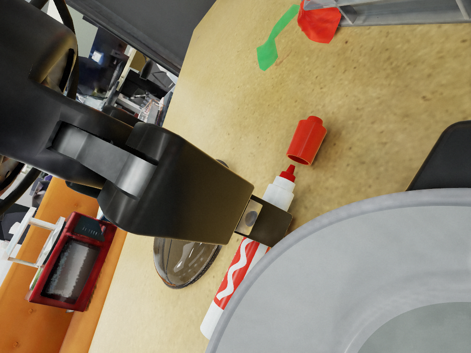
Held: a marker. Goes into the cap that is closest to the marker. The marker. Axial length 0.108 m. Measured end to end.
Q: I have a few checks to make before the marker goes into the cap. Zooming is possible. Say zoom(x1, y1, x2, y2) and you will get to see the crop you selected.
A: zoom(250, 120, 350, 220)
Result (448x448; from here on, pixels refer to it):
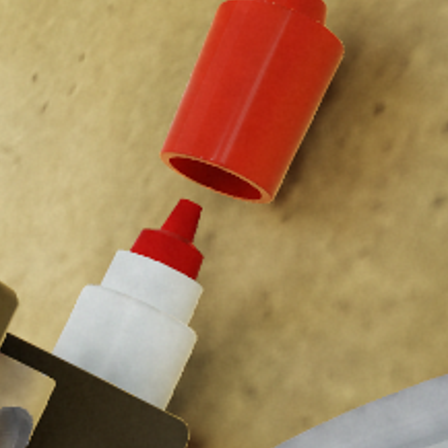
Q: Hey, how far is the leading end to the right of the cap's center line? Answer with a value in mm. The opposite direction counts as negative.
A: -1.5
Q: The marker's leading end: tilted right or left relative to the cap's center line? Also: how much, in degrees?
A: 1.2° right
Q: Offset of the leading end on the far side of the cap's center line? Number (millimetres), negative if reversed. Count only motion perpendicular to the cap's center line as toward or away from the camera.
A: -1.7
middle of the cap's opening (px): (215,178)
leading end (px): (191,203)
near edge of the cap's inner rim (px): (219,168)
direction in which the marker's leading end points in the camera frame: [0.43, -0.90, 0.08]
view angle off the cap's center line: 77.1°
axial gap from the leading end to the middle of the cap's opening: 4.8 mm
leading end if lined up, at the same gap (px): (200,210)
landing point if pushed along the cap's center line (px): (205,171)
